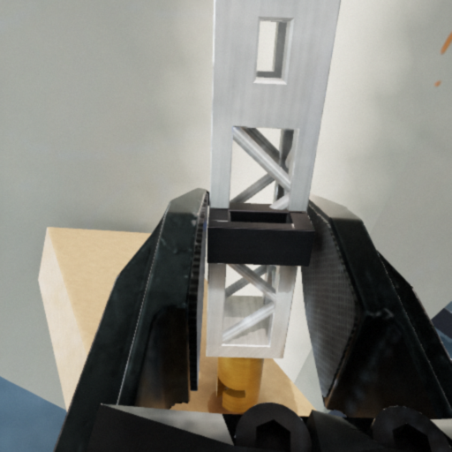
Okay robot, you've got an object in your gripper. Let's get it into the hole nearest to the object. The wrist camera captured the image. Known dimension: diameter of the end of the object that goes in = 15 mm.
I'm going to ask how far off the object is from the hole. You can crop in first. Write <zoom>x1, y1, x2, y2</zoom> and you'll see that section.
<zoom>180, 242, 390, 452</zoom>
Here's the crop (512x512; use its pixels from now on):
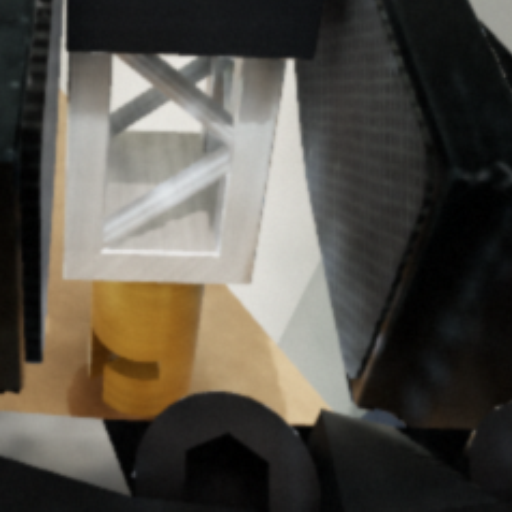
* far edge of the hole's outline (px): [146, 367]
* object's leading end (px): [140, 371]
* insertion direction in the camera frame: [-0.30, 0.90, 0.32]
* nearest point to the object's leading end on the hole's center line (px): [140, 383]
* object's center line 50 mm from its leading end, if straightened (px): [265, 71]
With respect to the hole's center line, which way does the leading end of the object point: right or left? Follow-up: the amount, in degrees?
right, 11°
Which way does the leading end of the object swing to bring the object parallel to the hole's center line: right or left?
left
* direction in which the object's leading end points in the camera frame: [-0.04, 0.88, 0.48]
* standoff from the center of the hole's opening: 5.0 mm
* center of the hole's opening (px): [129, 409]
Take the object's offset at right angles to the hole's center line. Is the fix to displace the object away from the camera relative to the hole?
No
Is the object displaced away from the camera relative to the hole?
Yes
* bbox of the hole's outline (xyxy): [67, 358, 190, 467]
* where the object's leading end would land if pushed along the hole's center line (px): [129, 397]
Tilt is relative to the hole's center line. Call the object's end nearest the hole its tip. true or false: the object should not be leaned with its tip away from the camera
true
